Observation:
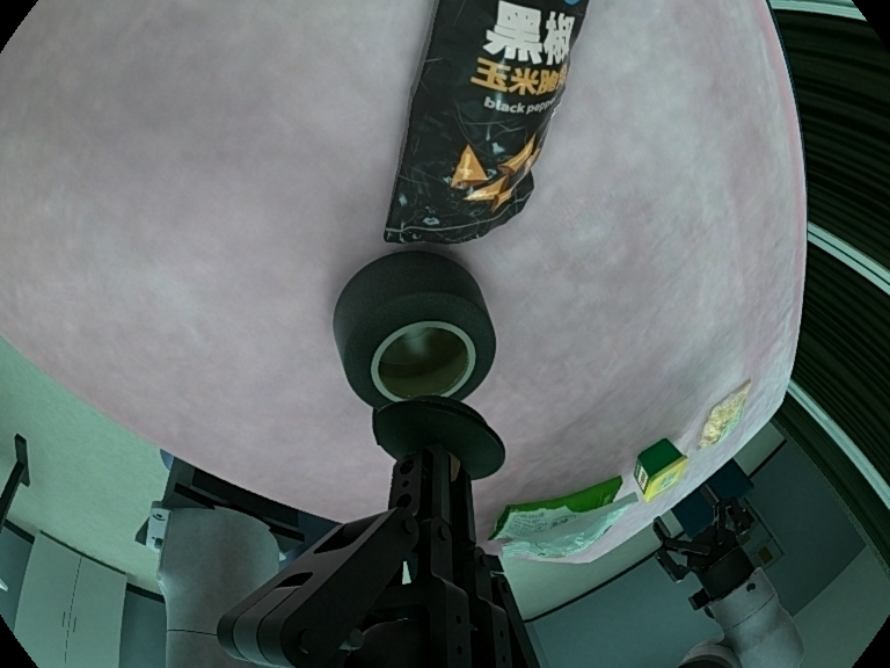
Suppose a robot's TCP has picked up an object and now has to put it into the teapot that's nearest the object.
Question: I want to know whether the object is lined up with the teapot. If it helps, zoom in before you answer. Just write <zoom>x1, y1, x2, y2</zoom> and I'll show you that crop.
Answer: <zoom>320, 330, 530, 540</zoom>
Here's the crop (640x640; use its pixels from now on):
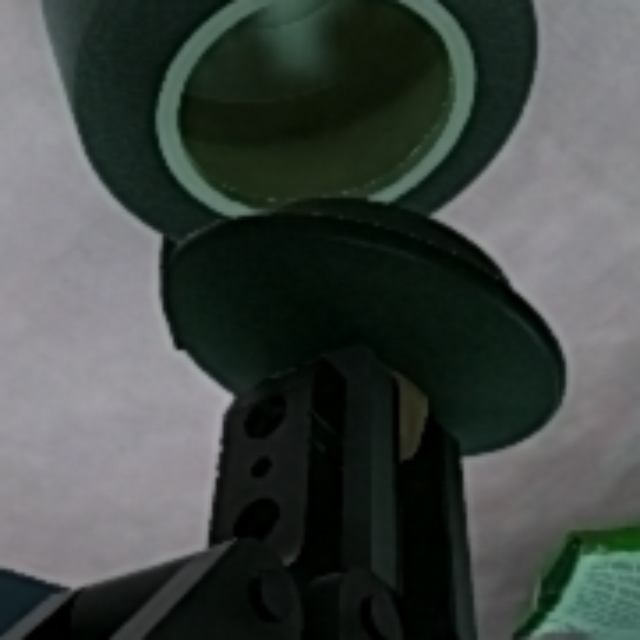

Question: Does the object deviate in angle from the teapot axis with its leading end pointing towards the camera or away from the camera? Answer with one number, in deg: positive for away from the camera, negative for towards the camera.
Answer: -1

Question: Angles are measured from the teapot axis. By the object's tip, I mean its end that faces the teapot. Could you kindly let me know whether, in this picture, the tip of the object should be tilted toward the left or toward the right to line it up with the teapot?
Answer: The tip should be tilted toward the left.

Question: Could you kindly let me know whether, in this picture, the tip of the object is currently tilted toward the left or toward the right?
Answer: The tip is tilted toward the right.

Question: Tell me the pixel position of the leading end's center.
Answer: [378, 286]

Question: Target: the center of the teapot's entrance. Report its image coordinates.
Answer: [320, 111]

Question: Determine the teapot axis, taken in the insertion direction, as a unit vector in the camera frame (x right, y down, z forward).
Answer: [-0.25, -0.55, 0.79]

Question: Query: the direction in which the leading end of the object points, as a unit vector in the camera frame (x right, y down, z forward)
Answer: [0.25, -0.64, 0.73]

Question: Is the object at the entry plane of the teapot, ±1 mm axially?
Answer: no

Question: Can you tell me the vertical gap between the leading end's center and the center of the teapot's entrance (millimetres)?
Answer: 42.2

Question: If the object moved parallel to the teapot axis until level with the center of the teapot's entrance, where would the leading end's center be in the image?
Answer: [320, 111]
